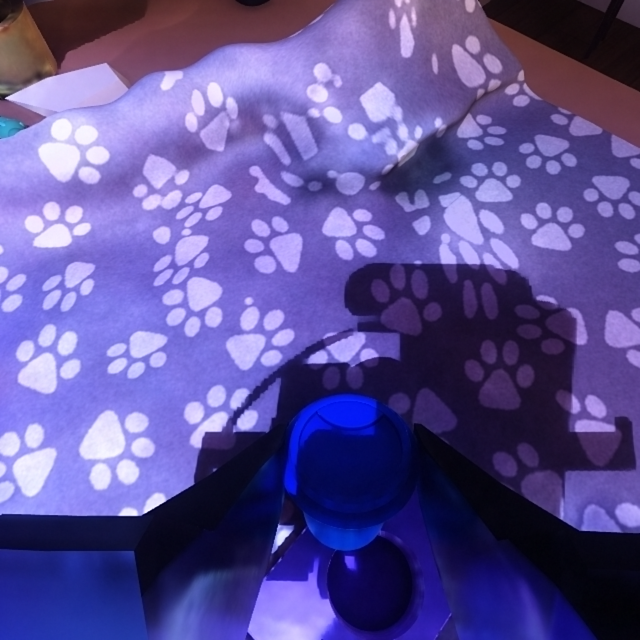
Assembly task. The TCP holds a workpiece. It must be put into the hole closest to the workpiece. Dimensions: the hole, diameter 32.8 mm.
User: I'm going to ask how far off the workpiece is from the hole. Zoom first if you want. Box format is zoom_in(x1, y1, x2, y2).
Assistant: zoom_in(190, 300, 510, 620)
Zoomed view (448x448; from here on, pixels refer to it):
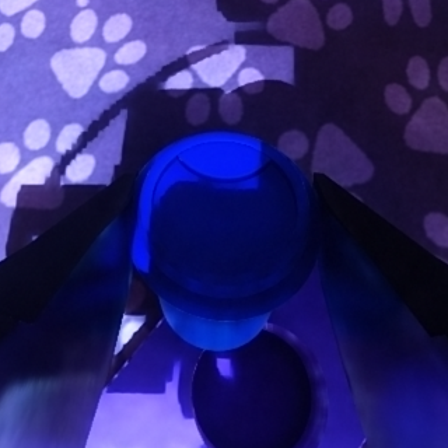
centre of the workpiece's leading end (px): (215, 292)
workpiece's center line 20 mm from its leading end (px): (219, 257)
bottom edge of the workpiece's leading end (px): (217, 353)
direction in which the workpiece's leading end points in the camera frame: [0.00, 0.68, 0.73]
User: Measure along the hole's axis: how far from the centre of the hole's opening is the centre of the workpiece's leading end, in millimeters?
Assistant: Can't tell exactly when looking along the axis: roughly 0 to 17 mm. A look from the side would settle it.
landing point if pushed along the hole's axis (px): (214, 297)
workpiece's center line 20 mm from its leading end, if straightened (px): (217, 282)
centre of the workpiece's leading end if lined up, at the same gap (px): (263, 397)
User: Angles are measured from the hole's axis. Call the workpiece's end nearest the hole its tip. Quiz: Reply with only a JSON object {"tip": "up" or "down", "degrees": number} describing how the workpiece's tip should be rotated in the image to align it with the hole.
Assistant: {"tip": "up", "degrees": 15}
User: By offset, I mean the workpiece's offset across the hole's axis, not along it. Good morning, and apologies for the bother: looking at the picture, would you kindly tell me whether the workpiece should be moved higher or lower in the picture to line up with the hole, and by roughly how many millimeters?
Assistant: Lower, by 22 mm
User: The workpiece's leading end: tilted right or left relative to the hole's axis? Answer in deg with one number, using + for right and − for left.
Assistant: -1
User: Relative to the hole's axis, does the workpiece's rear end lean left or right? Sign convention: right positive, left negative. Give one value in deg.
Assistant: +1
